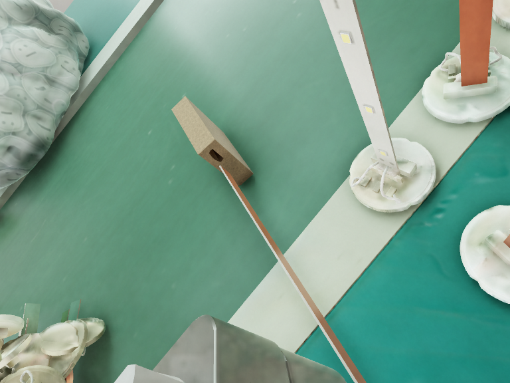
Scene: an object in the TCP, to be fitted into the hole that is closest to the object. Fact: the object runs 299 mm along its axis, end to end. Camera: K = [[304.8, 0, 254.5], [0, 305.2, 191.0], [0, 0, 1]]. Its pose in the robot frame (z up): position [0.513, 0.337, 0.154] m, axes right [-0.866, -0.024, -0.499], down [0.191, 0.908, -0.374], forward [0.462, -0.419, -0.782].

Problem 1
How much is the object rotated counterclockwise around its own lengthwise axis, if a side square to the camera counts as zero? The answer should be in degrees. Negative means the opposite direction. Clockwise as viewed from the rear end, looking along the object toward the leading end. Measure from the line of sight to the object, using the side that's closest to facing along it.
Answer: 15
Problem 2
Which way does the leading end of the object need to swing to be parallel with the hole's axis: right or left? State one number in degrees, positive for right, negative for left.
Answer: -1
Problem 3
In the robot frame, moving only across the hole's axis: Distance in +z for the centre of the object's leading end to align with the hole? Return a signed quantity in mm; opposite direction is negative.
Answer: 3
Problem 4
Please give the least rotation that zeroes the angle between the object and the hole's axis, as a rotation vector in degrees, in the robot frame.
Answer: [-4, -3, 0]
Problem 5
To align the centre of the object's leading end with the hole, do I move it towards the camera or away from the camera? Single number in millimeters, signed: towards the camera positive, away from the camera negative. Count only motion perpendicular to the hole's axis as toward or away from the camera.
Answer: 3
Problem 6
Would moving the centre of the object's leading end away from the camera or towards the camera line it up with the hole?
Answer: Towards
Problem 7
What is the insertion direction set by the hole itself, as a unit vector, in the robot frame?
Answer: [0.55, -0.84, 0.00]
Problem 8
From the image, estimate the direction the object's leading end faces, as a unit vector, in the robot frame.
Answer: [0.55, -0.83, -0.09]
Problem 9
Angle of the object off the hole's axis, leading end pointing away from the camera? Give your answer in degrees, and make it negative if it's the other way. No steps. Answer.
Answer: 5
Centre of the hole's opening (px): (215, 156)
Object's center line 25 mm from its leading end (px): (240, 195)
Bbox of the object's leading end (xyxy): [218, 165, 229, 174]
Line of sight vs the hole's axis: 43 deg
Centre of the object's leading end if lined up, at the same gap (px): (222, 166)
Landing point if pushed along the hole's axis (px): (217, 159)
